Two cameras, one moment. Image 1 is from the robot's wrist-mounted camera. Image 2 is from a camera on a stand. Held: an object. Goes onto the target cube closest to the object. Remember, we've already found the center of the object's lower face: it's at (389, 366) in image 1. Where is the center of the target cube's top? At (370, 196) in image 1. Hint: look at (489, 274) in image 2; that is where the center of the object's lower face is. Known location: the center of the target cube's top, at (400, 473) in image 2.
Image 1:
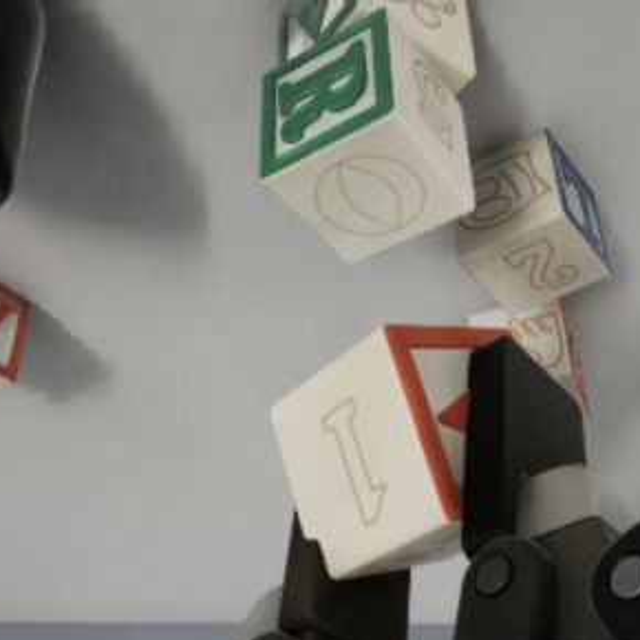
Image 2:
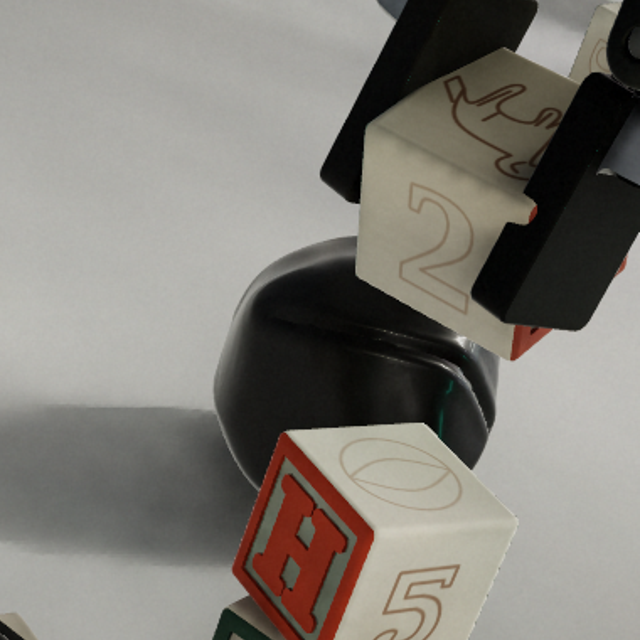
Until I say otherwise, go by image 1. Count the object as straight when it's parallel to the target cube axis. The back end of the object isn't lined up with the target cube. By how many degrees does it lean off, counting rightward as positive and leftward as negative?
+14°

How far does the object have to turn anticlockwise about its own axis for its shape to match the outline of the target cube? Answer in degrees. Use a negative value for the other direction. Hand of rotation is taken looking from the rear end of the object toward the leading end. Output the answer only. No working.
-20

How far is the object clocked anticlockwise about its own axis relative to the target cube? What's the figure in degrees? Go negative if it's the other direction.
20

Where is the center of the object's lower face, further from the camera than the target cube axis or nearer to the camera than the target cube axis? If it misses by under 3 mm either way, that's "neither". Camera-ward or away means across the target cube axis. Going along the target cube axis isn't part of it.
neither

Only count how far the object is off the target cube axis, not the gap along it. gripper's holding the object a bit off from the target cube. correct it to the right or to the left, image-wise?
to the left

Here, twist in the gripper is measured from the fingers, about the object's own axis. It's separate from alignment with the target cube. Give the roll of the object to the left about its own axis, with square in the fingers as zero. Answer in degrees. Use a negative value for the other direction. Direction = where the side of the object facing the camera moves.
11

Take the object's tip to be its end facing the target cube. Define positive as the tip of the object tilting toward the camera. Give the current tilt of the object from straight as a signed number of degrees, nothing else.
16
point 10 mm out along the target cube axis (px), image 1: (372, 236)
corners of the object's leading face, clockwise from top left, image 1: (264, 407), (382, 320), (513, 325), (394, 402)
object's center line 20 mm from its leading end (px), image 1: (427, 481)
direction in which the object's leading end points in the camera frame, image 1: [-0.30, -0.90, 0.32]
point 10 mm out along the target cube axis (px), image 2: (420, 423)
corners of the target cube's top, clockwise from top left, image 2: (278, 427), (425, 418), (525, 520), (374, 533)
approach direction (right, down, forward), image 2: [-0.23, 0.83, 0.50]
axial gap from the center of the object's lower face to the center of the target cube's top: 0.040 m
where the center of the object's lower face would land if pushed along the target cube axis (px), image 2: (408, 480)
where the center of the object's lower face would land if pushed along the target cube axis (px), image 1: (378, 191)

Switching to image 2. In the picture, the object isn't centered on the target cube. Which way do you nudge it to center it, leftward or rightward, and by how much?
Leftward, 2 mm

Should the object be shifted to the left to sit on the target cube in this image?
Yes
